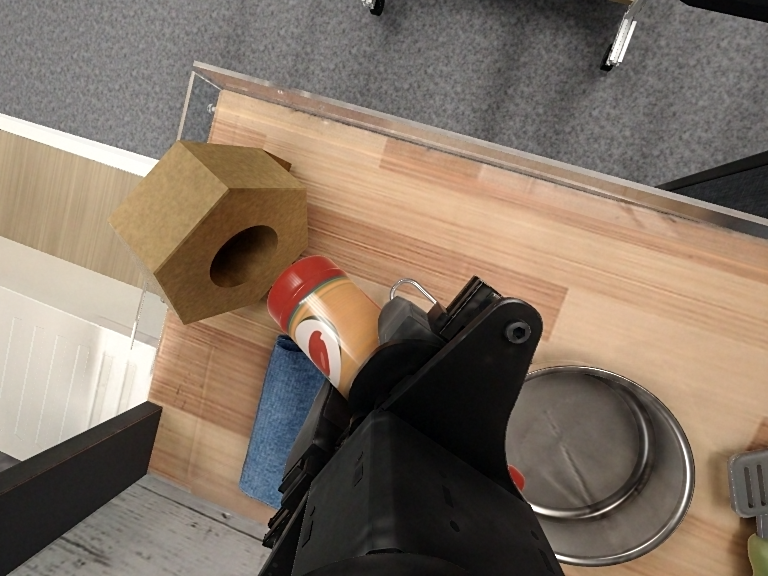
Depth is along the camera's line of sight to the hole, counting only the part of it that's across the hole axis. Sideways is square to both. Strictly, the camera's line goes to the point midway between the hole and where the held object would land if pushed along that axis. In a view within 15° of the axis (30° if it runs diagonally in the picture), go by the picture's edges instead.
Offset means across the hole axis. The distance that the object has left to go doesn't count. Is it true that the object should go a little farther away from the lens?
Yes

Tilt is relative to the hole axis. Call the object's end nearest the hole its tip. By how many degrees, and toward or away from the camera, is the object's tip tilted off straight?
5.2 degrees, away from the camera.

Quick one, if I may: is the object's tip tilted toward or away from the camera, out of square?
Away

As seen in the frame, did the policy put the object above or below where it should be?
Above
